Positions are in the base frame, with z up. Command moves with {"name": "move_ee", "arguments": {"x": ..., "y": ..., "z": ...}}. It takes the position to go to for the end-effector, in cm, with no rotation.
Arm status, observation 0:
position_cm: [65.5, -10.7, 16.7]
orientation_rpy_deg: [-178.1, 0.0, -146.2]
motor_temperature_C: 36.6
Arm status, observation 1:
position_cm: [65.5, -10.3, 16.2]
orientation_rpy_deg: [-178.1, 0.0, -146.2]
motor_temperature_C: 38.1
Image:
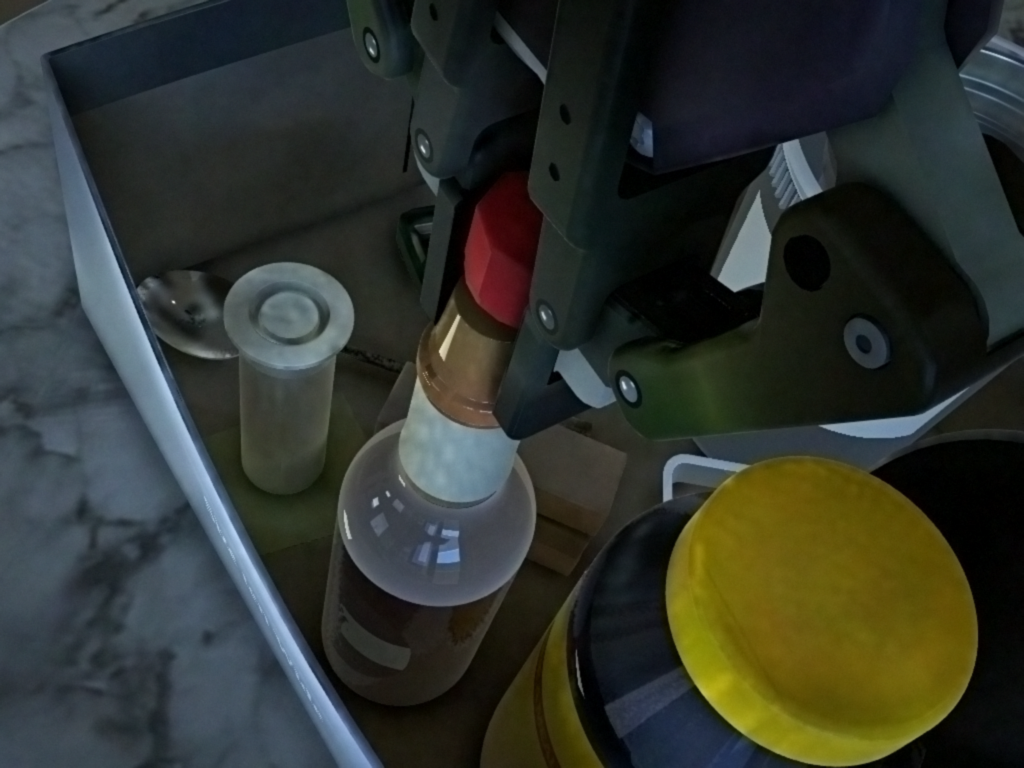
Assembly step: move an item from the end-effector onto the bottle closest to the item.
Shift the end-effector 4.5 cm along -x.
{"name": "move_ee", "arguments": {"x": 61.0, "y": -10.3, "z": 16.2}}
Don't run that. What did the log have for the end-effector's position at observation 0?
[65.5, -10.7, 16.7]
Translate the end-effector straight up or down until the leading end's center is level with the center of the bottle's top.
{"name": "move_ee", "arguments": {"x": 65.5, "y": -10.3, "z": 15.4}}
